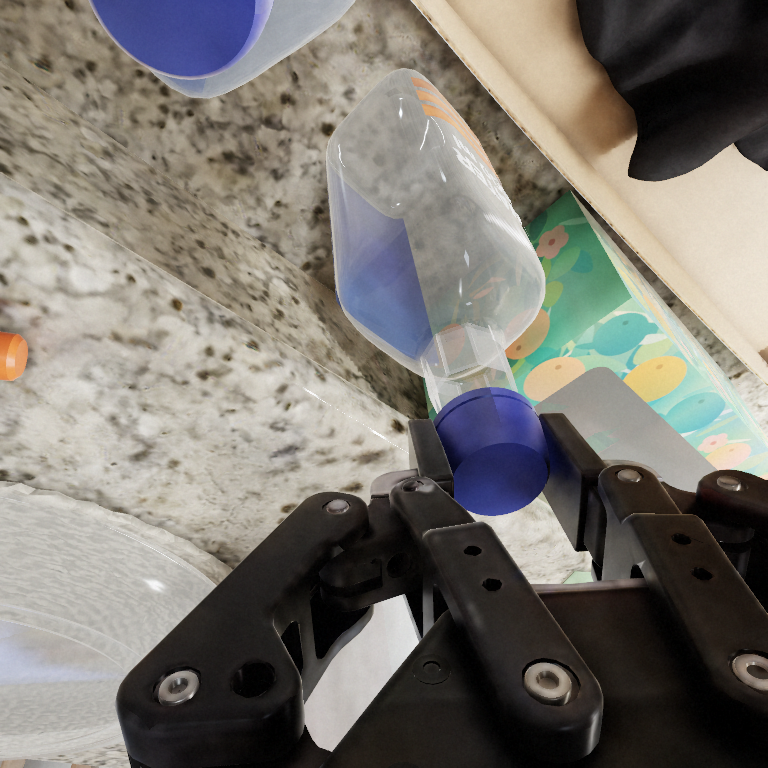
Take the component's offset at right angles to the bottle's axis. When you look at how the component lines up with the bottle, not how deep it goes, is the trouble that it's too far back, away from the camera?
Yes

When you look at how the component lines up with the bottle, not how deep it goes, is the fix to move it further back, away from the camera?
No

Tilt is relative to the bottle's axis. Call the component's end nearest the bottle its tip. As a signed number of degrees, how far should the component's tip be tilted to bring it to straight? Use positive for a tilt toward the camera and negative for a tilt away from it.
+12°
